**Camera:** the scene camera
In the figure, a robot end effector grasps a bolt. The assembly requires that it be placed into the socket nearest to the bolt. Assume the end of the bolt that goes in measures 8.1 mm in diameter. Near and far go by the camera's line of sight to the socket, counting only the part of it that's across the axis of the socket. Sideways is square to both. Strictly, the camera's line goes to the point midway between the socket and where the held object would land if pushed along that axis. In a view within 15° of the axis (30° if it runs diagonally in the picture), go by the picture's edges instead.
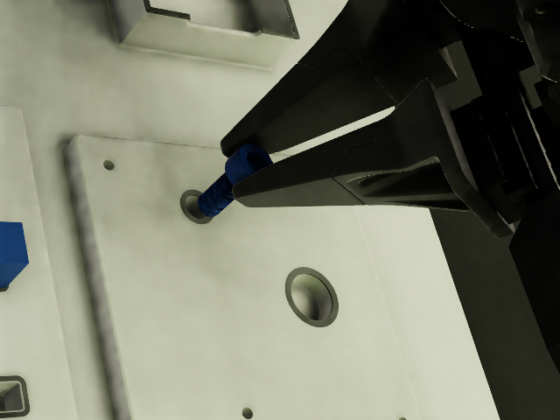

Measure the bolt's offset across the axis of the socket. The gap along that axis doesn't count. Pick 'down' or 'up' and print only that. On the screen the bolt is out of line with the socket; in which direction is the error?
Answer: down
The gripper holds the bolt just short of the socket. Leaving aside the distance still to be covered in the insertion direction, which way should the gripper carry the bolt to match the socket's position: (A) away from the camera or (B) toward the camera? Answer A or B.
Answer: A
